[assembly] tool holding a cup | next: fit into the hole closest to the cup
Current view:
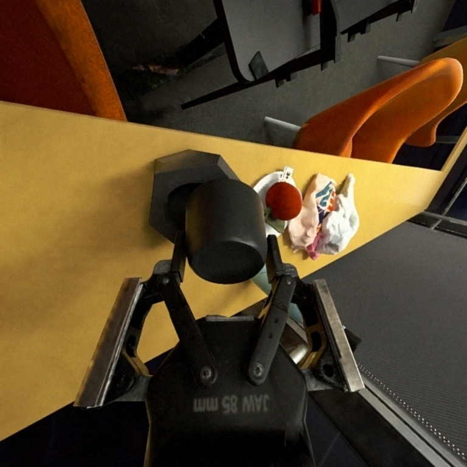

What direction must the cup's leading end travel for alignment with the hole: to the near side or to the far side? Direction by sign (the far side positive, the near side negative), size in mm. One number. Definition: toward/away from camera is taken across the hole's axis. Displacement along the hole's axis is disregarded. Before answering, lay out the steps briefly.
Leading end at [225, 213], hole at [200, 217]
Gap along the axis ≈ 8.2 mm
Pushed straight in, it lands at [225, 209]
Its miss has a component of 12.9 px to the near side
Scale that way ≈ 0.78 px/mm
Offset = 12.9 / 0.78 = 16.5 mm
So: +16.5

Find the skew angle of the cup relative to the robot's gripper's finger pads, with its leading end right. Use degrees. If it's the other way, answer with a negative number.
0

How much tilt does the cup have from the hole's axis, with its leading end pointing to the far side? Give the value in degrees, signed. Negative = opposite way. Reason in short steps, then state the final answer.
Leading end at [225, 213]
50 mm back along its center line: [226, 247]
If it were straight, that would be at [222, 242]
The difference has a component of 4.5 px to the far side
At about 0.92 px/mm, that's 4.5 / 0.92 = 4.9 mm
Its rear end leans asin(4.9 / 50) = 6° that way, so its leading end points to the near side
So: -6

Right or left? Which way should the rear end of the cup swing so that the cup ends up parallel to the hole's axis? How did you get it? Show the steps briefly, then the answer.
Leading end at [225, 213]
50 mm back along its center line: [226, 247]
If it were straight, that would be at [222, 242]
The difference has a component of 4.9 px right
At about 1.18 px/mm, that's 4.9 / 1.18 = 4.2 mm
Its rear end leans asin(4.2 / 50) = 5° that way, so its leading end points left
So: Left

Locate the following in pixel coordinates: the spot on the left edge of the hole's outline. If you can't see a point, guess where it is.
[163, 209]

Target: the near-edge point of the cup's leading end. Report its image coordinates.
[234, 177]

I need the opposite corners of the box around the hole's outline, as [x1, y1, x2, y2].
[163, 182, 236, 244]
